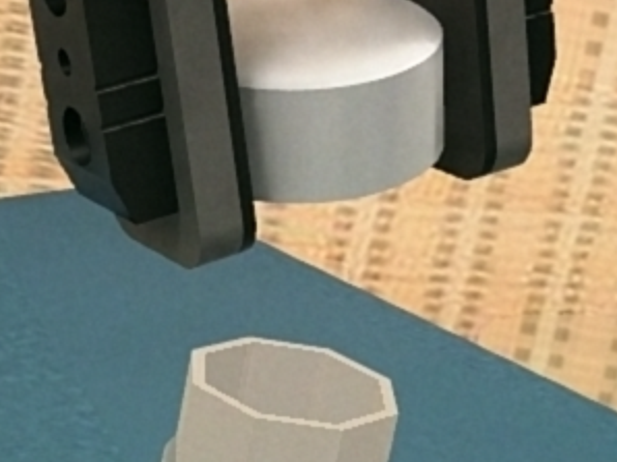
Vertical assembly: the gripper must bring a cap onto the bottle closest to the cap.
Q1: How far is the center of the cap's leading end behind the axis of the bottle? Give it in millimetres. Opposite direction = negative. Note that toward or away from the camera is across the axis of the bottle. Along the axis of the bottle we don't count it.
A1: 4.9
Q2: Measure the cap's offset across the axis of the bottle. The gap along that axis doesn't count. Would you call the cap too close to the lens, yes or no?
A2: No
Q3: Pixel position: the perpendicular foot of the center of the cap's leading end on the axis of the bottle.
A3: [337, 161]
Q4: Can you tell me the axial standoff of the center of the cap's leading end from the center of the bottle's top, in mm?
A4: 26.4
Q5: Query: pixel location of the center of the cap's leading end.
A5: [308, 143]
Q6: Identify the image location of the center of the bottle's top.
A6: [293, 381]
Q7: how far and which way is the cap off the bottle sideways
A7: 3.6 mm left
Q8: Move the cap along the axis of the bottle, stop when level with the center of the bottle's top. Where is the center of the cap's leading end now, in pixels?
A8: [265, 359]
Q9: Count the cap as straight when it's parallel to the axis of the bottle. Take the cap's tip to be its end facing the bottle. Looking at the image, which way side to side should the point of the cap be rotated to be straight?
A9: Left
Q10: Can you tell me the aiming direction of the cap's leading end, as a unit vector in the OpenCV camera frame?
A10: [0.02, 0.91, 0.42]
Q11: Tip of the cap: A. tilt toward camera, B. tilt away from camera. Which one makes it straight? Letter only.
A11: A
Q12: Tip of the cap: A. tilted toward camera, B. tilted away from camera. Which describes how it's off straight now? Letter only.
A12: B
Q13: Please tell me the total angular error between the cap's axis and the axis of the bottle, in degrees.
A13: 15
